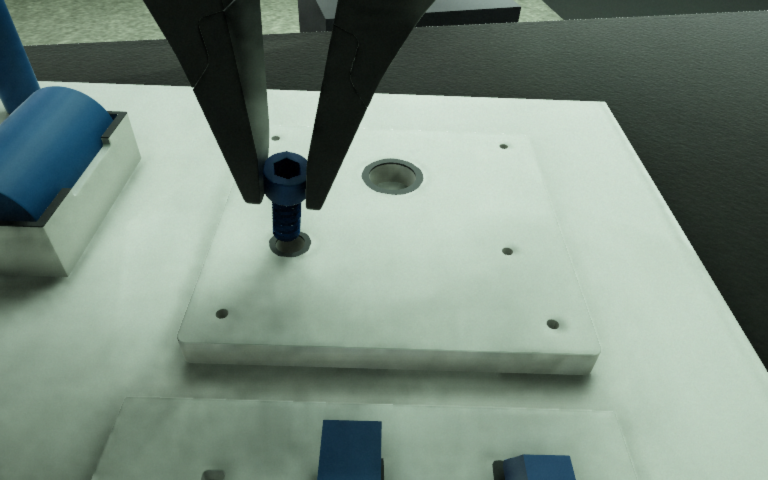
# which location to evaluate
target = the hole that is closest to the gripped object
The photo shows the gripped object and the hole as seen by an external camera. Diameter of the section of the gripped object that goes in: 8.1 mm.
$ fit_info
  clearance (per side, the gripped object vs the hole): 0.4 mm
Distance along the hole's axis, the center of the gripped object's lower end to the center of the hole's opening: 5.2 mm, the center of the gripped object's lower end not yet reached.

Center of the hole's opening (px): (290, 243)
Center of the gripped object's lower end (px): (286, 232)
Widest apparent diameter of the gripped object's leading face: 28 px
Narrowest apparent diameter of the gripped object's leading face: 22 px
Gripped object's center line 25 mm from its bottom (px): (287, 176)
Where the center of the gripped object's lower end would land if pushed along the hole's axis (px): (287, 244)
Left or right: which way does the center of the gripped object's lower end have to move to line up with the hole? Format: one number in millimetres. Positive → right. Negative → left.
0.7
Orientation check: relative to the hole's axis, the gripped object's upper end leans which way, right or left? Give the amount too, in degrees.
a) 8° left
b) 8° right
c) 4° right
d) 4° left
c
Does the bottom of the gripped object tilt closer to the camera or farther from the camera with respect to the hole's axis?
Farther
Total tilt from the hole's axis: 14°
